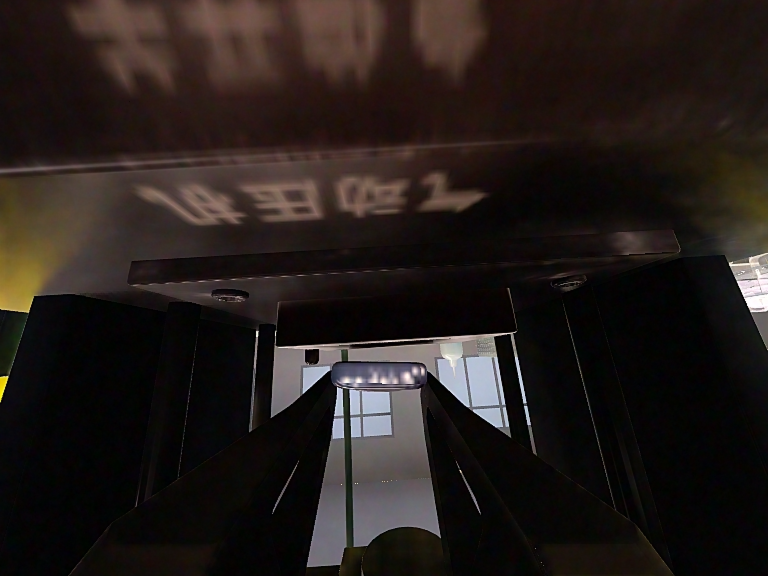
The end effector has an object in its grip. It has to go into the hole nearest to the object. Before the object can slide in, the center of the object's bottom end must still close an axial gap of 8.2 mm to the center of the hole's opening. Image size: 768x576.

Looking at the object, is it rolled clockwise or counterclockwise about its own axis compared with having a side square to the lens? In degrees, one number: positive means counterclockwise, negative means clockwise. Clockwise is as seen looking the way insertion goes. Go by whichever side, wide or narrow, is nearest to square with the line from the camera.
-2
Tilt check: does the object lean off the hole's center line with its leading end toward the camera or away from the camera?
Away
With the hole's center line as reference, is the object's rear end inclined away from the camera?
No
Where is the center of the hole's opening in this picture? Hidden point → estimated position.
(393, 344)
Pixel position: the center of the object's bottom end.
(378, 363)
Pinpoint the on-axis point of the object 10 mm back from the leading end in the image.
(378, 386)
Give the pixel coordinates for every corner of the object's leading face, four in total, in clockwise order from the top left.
(329, 360), (430, 362), (412, 365), (342, 364)
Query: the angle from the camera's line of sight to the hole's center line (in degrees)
88 degrees
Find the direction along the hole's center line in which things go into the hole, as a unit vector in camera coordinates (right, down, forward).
[-0.06, -0.96, 0.26]
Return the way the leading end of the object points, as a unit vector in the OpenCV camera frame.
[0.01, -0.95, 0.33]
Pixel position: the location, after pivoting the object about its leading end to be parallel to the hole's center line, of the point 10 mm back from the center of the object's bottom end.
(379, 386)
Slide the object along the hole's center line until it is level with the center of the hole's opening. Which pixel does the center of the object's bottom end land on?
(377, 345)
